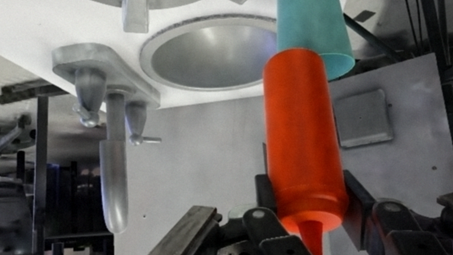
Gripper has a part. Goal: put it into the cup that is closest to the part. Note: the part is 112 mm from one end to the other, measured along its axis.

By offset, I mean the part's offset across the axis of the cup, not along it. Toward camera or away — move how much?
26.7 mm away from the camera.
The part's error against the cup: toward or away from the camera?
Toward
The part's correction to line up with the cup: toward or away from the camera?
Away
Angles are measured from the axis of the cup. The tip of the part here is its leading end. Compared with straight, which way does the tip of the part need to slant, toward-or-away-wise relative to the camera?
Toward the camera
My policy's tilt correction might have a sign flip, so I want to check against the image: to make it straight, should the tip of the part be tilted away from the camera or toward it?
The tip should be tilted toward the camera.
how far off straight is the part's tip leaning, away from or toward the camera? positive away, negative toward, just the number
+24°
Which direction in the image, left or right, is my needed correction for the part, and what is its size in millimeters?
Right, 12.8 mm
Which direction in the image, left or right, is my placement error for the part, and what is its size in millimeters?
Left, 12.8 mm
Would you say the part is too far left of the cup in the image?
Yes
